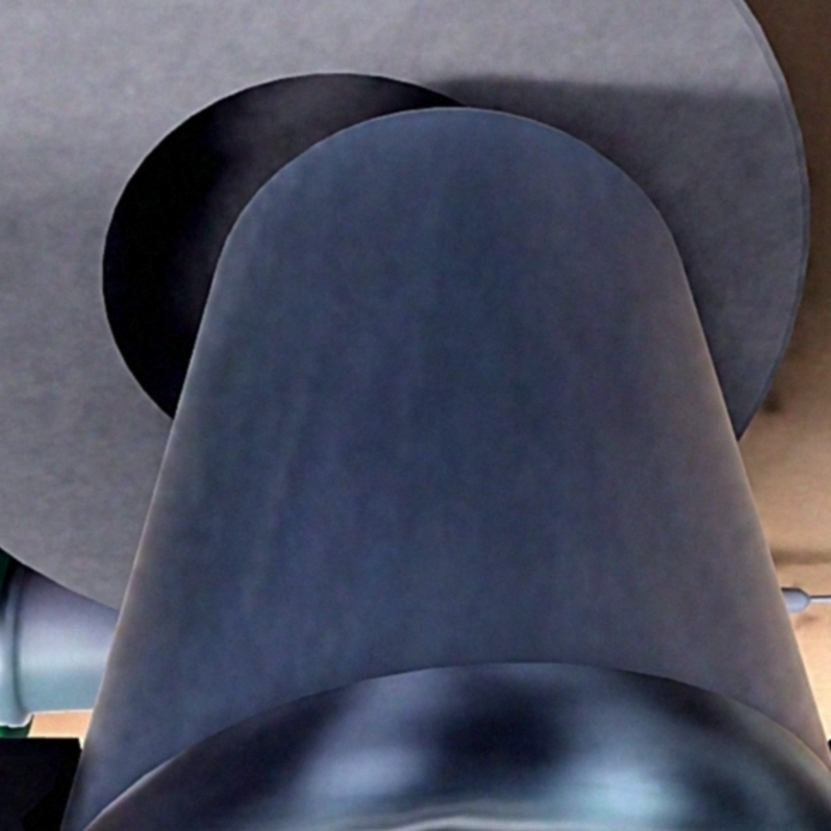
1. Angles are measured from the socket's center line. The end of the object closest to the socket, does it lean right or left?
It leans right.
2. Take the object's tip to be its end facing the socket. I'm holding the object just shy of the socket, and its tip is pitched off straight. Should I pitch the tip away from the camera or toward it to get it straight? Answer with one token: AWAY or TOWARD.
AWAY
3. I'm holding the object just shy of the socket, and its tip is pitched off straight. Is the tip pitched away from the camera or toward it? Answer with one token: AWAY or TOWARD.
TOWARD
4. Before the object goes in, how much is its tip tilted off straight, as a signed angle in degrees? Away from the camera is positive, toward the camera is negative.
-3°
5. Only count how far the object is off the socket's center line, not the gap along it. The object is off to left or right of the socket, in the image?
Right
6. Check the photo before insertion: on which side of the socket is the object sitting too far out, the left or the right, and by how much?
The right, 13.9 mm
